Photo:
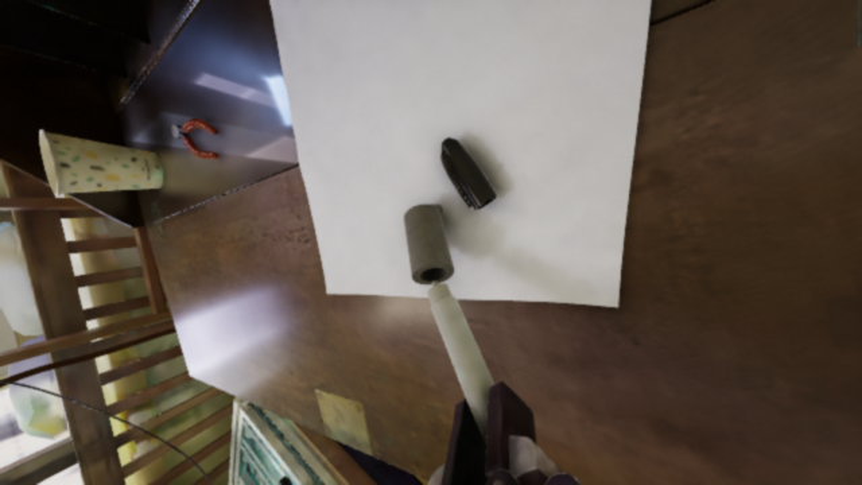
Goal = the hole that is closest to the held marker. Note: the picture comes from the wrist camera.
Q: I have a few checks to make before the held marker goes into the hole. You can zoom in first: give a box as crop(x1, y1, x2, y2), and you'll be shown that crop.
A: crop(350, 240, 510, 400)
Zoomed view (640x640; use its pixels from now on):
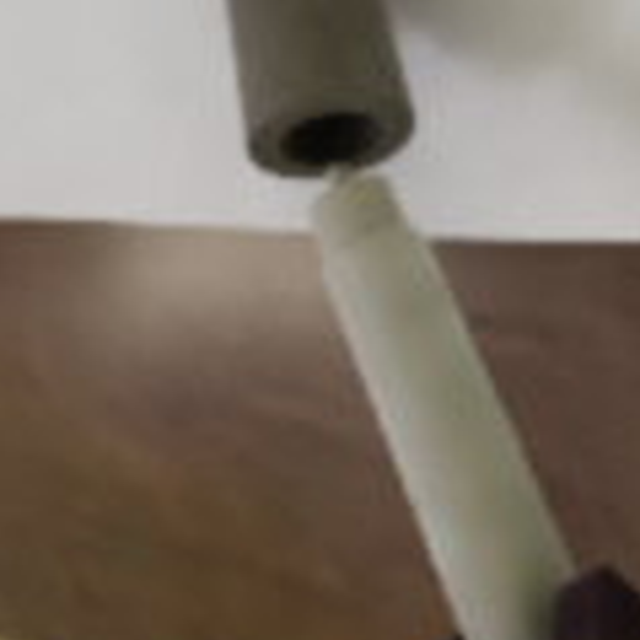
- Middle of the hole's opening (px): (331, 139)
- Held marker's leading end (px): (335, 164)
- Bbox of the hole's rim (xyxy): [279, 112, 383, 165]
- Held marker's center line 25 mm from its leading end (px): (395, 308)
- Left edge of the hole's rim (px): (279, 149)
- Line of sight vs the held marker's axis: 63°
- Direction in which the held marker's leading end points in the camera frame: [-0.34, -0.75, 0.57]
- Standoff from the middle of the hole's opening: 3.2 mm
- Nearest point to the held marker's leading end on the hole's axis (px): (335, 157)
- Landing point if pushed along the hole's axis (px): (331, 146)
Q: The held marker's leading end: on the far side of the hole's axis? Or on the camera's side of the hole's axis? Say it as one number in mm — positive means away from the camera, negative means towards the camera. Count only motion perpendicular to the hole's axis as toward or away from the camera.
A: +2.3
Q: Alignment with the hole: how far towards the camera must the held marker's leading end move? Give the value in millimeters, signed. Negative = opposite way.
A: +2.3
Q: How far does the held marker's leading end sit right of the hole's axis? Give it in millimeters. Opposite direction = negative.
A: -0.2
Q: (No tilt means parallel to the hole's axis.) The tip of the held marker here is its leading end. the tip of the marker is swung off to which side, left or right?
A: left
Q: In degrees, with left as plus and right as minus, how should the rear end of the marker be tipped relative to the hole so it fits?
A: +11°
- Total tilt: 11°
